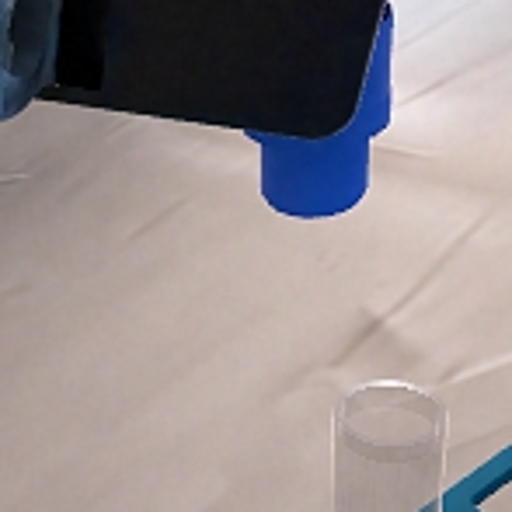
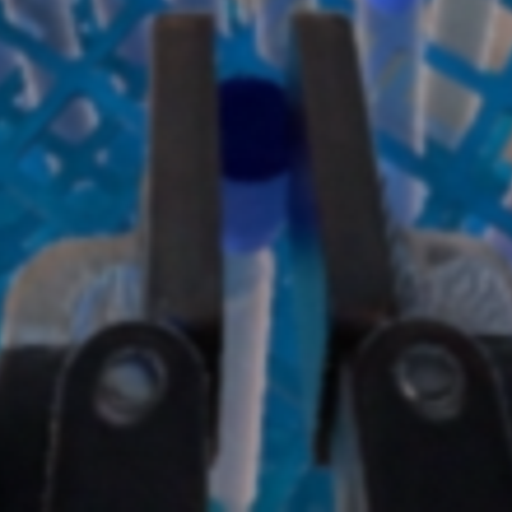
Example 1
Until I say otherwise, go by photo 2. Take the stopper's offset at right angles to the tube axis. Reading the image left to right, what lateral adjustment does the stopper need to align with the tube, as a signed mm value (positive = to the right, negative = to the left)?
-1.4 mm
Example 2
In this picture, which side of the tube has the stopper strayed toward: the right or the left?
It has strayed toward the right.
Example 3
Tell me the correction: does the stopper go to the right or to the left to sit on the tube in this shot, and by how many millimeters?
To the left, 1.4 millimeters
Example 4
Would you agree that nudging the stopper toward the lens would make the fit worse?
Yes
